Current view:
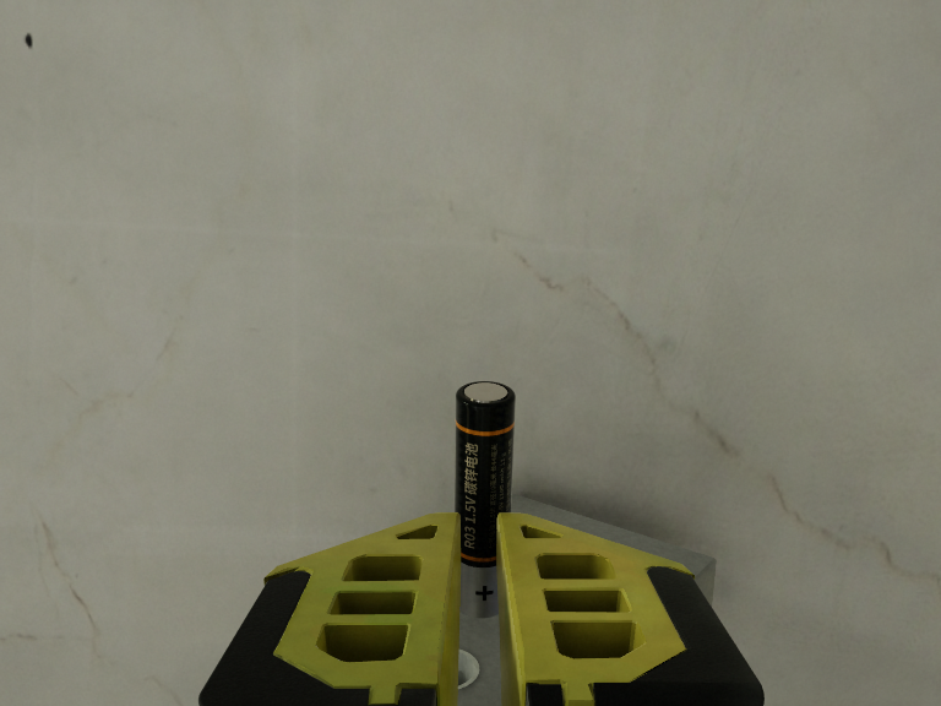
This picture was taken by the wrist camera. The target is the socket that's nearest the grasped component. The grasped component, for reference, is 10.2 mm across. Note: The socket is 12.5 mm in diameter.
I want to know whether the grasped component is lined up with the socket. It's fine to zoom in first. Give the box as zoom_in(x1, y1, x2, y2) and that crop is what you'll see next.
zoom_in(230, 266, 670, 706)
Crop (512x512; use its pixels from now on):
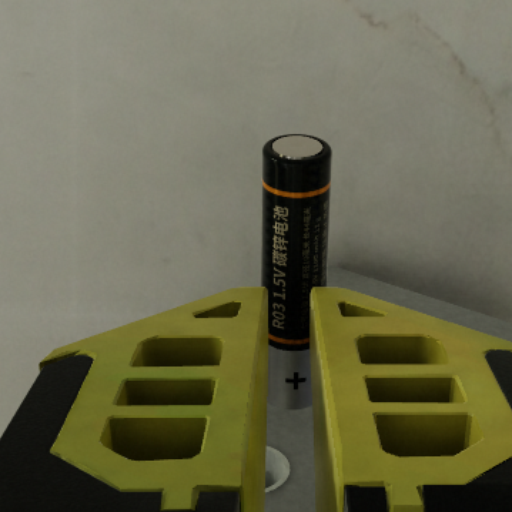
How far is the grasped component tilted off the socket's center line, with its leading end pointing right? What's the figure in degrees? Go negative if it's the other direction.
0
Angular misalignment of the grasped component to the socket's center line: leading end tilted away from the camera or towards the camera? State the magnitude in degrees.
Away, 5°
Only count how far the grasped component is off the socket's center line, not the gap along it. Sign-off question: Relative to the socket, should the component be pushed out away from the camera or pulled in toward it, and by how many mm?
Out away from the camera, 3.3 mm
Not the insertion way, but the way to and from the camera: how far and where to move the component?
3.3 mm farther from the camera
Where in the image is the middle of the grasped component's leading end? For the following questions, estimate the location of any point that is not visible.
(291, 397)
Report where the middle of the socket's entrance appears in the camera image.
(247, 468)
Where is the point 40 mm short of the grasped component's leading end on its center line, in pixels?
(296, 174)
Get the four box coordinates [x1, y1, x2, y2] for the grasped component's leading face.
[260, 378, 322, 417]
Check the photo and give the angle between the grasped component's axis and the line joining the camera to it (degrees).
53°
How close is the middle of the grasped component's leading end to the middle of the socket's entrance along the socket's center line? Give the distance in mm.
15.7 mm
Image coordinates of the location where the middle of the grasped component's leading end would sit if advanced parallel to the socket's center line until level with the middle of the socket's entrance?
(289, 480)
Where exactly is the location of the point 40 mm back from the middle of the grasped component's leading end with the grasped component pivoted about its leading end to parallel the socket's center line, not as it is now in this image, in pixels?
(294, 165)
